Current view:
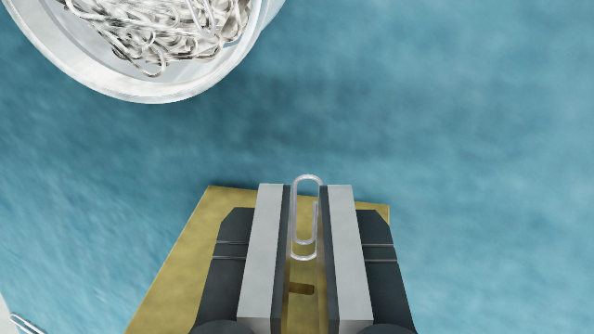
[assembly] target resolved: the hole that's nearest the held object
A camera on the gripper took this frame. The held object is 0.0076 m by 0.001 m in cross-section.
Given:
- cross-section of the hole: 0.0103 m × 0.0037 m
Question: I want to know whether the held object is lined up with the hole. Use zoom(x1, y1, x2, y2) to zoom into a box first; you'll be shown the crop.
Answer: zoom(200, 124, 410, 334)
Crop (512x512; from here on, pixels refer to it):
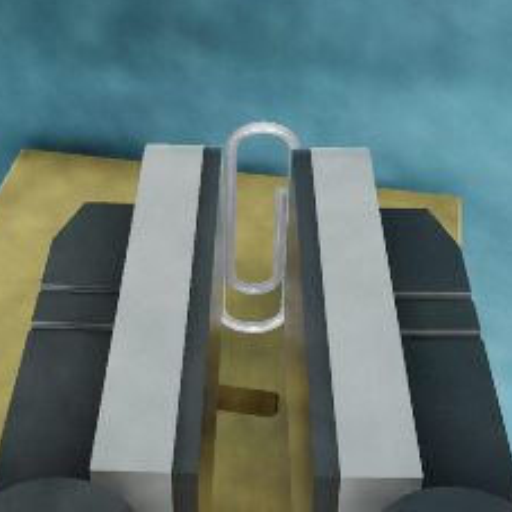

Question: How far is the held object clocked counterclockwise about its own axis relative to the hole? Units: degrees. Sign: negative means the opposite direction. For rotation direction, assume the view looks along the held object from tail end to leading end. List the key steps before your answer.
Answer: Across its leading end, its midline runs from [223, 330] to [281, 330]
Matched to the hole, that would run from [223, 326] to [281, 334]
So it's rolled about 9° counterclockwise
Answer: 9

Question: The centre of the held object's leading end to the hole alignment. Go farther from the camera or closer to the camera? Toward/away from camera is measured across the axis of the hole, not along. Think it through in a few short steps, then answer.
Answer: Leading end at [252, 330], hole at [232, 399]
Gap along the axis ≈ 11.7 mm
Pushed straight in, it lands at [249, 410]
Its miss has a component of 11.2 px closer to the camera
Scale that way ≈ 7.01 px/mm
Offset = 11.2 / 7.01 = 1.6 mm
Answer: Farther

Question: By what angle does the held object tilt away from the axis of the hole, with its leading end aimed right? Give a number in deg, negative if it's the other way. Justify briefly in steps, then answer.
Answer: Leading end at [252, 330]
20 mm back along its center line: [255, 195]
If it were straight, that would be at [257, 170]
The difference has a component of 1.2 px left
At about 10.9 px/mm, that's 1.2 / 10.9 = 0.1 mm
Its tail end leans asin(0.1 / 20) = 0° that way
Answer: 0

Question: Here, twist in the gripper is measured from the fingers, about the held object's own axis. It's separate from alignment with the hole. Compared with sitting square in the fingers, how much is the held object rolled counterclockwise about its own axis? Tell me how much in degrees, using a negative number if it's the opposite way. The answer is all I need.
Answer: 1

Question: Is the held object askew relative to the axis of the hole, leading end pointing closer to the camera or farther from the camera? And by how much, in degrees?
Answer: Farther, 10 degrees

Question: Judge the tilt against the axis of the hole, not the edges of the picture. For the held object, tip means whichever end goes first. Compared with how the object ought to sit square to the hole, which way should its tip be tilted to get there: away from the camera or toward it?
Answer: Toward it

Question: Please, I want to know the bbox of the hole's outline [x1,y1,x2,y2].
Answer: [185, 382, 279, 416]

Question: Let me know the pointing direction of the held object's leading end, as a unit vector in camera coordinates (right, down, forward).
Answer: [-0.01, 0.74, 0.67]

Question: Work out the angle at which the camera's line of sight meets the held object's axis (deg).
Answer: 37 degrees
